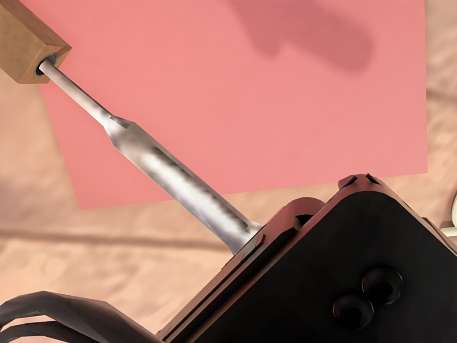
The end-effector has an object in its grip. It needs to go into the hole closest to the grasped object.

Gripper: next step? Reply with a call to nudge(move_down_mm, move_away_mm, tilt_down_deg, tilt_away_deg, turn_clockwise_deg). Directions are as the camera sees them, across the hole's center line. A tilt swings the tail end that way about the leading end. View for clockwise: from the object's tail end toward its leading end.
nudge(-0.4, 2.6, 1, -6, 0)
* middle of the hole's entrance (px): (46, 65)
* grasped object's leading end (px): (43, 64)
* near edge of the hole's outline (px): (41, 60)
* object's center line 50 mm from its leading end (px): (157, 163)
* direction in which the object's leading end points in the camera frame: [-0.75, -0.66, -0.11]
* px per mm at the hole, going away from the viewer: 1.3
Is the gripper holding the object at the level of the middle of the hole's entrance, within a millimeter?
yes
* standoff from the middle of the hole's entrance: 0.4 mm
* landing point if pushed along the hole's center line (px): (42, 63)
